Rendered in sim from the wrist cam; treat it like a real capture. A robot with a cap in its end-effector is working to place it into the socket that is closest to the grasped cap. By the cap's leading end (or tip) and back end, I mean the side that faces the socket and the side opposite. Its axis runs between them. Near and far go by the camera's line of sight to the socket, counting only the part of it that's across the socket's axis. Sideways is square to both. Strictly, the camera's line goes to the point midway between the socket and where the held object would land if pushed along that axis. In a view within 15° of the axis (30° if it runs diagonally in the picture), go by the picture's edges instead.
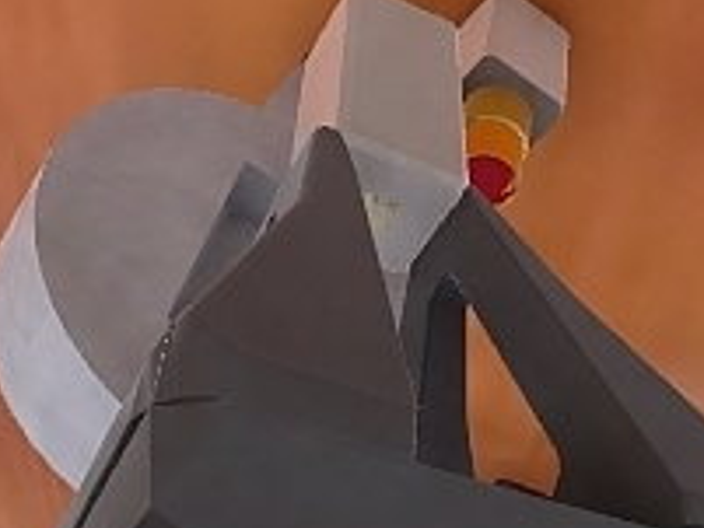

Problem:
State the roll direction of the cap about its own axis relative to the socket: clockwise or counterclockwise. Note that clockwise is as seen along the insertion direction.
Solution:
Counterclockwise
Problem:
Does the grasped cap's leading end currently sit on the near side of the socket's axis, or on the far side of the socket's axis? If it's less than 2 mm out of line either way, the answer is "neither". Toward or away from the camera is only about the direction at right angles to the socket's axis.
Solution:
Far side
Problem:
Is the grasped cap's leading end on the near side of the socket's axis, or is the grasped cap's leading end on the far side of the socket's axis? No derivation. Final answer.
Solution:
Far side
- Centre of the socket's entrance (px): x=262, y=269
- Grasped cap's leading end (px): x=348, y=167
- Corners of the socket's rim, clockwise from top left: x=245, y=160, x=343, y=226, x=283, y=395, x=164, y=321
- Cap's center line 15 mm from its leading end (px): x=390, y=103
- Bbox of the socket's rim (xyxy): [164, 160, 343, 395]
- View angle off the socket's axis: 47 degrees
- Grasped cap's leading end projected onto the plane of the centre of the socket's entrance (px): x=274, y=250
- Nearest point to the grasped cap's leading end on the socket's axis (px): x=337, y=185
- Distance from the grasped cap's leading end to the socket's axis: 6 mm
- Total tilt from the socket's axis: 8 degrees
